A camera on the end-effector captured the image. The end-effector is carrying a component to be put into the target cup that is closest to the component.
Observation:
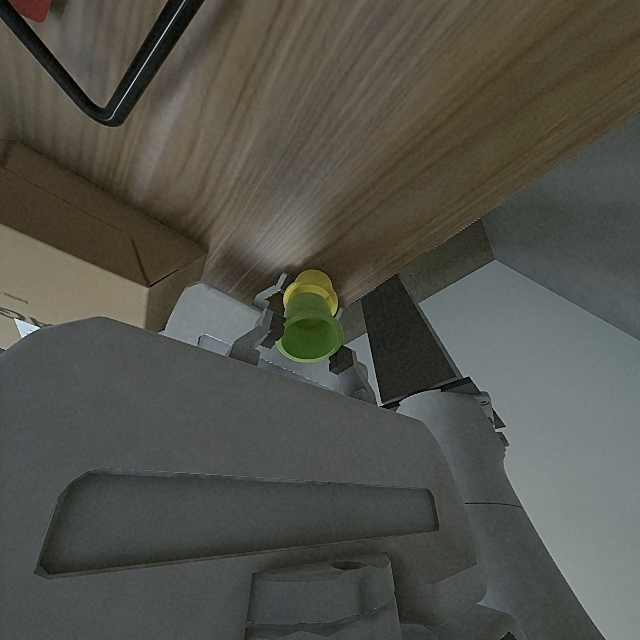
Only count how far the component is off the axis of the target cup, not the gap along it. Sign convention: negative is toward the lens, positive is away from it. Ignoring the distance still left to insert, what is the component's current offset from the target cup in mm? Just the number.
-7.0
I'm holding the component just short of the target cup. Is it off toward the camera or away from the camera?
It's off toward the camera.
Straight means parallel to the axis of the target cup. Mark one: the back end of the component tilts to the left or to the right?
right
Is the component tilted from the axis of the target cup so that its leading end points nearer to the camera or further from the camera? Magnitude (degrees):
2.4 deg further
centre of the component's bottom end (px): (307,311)
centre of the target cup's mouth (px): (310,304)
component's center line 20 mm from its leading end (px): (308,325)
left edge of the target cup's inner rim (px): (288,300)
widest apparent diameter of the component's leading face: 45 px
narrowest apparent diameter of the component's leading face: 36 px
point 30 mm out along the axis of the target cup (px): (307,323)
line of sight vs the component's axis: 35.5 deg
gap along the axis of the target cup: 21.2 mm
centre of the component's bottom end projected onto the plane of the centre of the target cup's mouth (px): (309,298)
